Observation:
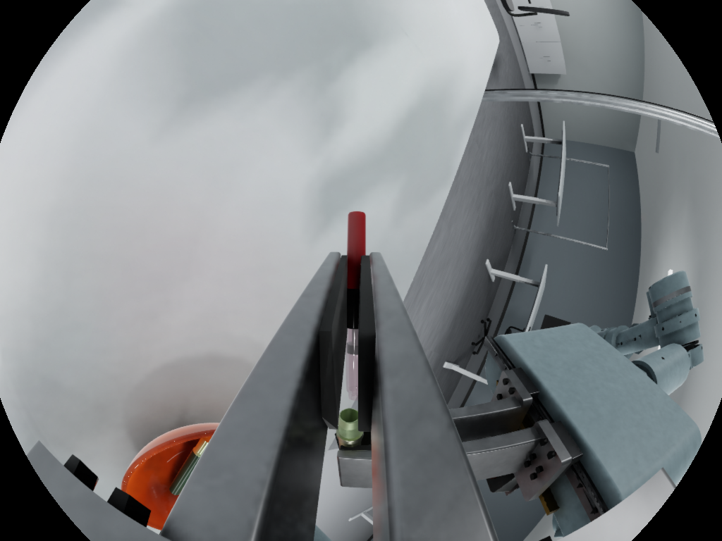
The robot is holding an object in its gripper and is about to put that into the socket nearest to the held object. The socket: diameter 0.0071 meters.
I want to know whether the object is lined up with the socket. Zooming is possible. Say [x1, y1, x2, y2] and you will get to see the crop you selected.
[290, 310, 410, 430]
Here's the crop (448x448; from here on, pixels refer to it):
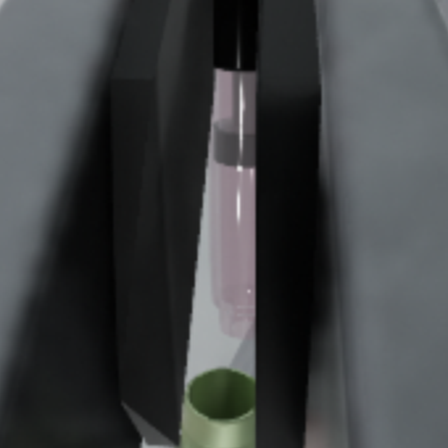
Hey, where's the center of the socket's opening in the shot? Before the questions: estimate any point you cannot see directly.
[223, 394]
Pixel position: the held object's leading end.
[245, 326]
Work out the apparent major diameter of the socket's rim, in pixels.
70 px
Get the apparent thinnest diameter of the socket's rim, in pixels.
50 px
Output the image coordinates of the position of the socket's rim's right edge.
[258, 394]
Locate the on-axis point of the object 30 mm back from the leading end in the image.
[246, 57]
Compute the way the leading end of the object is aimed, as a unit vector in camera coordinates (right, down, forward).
[-0.01, 1.00, 0.03]
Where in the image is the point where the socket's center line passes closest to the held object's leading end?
[222, 372]
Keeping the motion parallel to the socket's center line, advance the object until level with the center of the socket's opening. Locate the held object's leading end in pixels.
[245, 348]
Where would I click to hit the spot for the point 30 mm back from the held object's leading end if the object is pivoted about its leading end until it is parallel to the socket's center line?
[246, 92]
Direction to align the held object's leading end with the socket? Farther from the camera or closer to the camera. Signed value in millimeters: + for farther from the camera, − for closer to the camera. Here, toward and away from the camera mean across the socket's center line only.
-7
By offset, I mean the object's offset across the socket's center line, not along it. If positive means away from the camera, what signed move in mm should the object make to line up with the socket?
-7 mm
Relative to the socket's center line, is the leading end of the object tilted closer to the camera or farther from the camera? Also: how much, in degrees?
closer, 16 degrees
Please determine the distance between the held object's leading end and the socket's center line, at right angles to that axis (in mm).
7 mm
